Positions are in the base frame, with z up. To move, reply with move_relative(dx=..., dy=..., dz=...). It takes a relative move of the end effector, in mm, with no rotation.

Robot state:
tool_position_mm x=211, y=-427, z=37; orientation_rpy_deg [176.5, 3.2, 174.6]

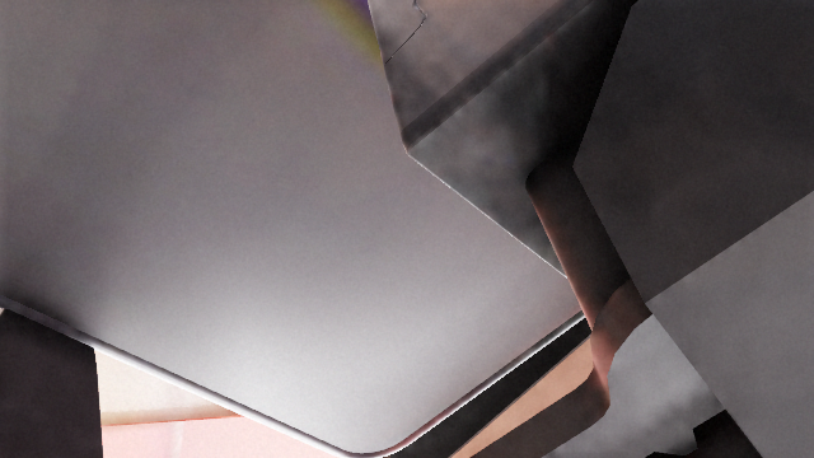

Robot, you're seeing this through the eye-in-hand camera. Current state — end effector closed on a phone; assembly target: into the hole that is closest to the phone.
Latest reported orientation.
[176.5, 3.2, 174.6]
